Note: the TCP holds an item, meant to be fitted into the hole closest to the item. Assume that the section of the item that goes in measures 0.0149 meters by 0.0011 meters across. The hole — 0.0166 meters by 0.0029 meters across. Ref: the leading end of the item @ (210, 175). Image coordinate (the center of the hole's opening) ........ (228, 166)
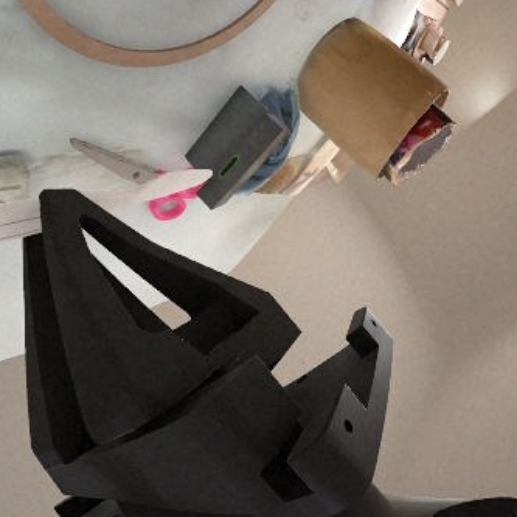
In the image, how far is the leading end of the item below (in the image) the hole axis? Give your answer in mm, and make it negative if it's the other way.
3.2
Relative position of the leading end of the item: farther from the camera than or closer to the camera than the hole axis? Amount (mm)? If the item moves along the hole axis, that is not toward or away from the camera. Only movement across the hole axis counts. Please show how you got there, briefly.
Leading end at (210, 175), hole at (228, 166)
Gap along the axis ≈ 10.2 mm
Pushed straight in, it lands at (216, 174)
Its miss has a component of 13.8 px farther from the camera
Scale that way ≈ 1.38 px/mm
Offset = 13.8 / 1.38 = 10.0 mm
Final answer: farther, 10.0 mm
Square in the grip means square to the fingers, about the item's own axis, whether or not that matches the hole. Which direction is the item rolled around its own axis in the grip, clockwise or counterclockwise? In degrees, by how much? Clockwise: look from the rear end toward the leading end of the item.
0°
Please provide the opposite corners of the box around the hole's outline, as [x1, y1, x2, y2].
[220, 156, 237, 176]
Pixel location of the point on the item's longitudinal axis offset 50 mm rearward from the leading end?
(172, 183)
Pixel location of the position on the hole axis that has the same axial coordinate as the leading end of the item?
(223, 167)
